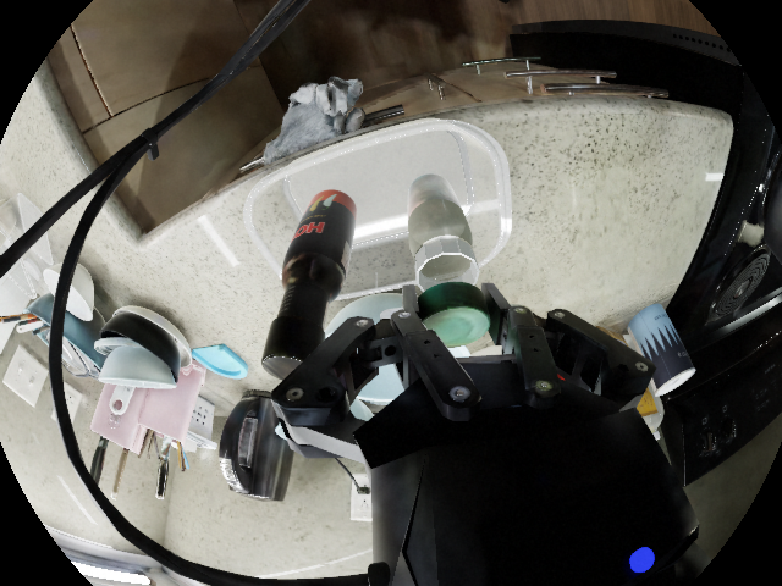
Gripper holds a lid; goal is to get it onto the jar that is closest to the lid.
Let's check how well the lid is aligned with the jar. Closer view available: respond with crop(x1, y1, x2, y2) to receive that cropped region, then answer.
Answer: crop(350, 210, 500, 360)
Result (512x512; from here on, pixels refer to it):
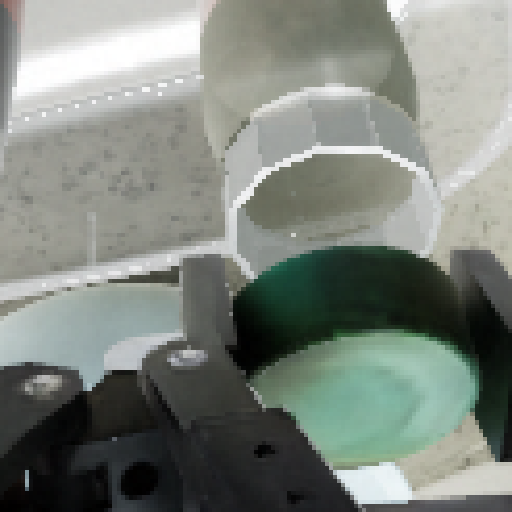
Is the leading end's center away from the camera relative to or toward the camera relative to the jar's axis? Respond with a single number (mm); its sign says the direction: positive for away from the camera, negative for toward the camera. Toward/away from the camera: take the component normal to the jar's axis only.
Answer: 13.6
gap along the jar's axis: 9.4 mm
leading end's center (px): [340, 325]
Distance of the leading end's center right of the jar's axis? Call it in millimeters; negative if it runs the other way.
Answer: -2.0
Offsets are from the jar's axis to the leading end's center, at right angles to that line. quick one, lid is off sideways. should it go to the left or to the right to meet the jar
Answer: to the right
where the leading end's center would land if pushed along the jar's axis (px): [333, 284]
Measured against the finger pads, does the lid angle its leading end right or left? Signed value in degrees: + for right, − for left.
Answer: 0
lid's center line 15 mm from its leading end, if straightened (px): [352, 396]
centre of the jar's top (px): [335, 228]
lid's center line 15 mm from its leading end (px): [352, 397]
